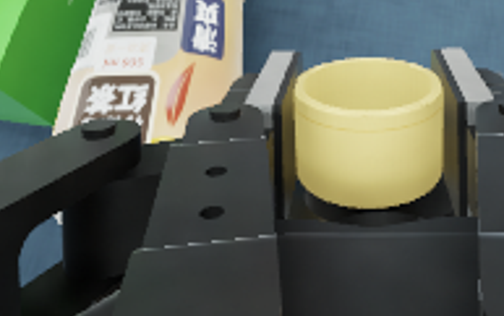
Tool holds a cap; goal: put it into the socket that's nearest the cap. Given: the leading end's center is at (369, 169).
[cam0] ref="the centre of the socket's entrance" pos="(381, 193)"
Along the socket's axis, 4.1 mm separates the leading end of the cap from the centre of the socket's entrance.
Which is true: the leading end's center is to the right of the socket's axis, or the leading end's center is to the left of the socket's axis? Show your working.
Leading end at (369, 169), socket at (381, 193)
Gap along the axis ≈ 4.1 mm
Pushed straight in, it lands at (369, 189)
Its miss has a component of 11.2 px to the left
Scale that way ≈ 4.84 px/mm
Offset = 11.2 / 4.84 = 2.3 mm
Answer: Left
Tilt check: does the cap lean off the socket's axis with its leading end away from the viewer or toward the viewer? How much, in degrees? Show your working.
Leading end at (369, 169)
10 mm back along its center line: (368, 123)
If it were straight, that would be at (368, 121)
The difference has a component of 1.8 px toward the viewer
At about 1.62 px/mm, that's 1.8 / 1.62 = 1.1 mm
Its back end leans asin(1.1 / 10) = 6° that way, so its leading end points away from the viewer
Answer: Away, 6°
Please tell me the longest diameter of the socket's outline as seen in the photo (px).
153 px
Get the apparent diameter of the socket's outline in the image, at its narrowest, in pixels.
68 px
